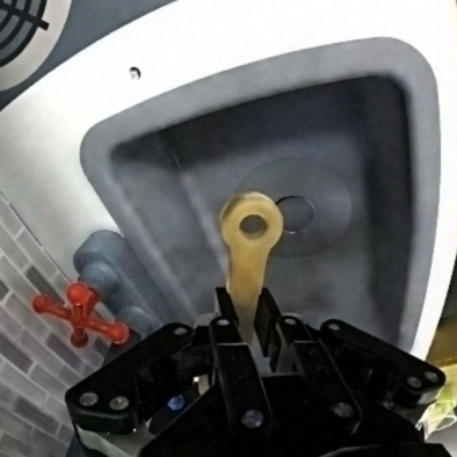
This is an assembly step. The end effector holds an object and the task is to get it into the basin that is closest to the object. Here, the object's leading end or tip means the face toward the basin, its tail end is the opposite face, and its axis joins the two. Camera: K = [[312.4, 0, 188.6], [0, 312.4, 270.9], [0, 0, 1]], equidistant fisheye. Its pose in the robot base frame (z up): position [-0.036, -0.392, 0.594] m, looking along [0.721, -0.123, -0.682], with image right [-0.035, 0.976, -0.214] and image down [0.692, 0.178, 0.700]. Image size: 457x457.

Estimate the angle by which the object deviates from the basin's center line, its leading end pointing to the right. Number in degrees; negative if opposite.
-15
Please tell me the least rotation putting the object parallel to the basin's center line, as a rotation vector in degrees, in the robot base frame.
[13, 16, 0]
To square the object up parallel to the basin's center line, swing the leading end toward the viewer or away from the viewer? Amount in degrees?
Toward, 13 degrees
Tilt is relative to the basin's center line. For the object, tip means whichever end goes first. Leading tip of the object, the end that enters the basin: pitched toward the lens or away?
Away
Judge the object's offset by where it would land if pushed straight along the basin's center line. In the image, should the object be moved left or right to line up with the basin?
Right
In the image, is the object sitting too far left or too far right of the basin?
Left
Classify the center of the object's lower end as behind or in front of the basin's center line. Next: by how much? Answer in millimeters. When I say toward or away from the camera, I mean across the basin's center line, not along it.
Behind, 10 mm
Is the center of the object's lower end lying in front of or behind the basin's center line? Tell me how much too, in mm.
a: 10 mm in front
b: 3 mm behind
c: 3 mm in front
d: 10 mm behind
d
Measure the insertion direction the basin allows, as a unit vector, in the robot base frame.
[0.00, 0.00, -1.00]
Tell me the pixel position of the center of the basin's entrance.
(291, 279)
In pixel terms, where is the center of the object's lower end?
(240, 324)
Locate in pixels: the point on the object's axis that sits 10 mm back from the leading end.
(243, 335)
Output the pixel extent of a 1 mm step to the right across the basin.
1.6
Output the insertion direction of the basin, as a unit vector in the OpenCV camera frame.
[0.21, -0.70, 0.68]
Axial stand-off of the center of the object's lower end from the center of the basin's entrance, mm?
30 mm
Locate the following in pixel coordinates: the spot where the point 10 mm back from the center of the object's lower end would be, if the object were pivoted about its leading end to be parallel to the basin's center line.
(238, 338)
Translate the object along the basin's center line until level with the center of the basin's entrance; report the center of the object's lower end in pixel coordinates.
(245, 287)
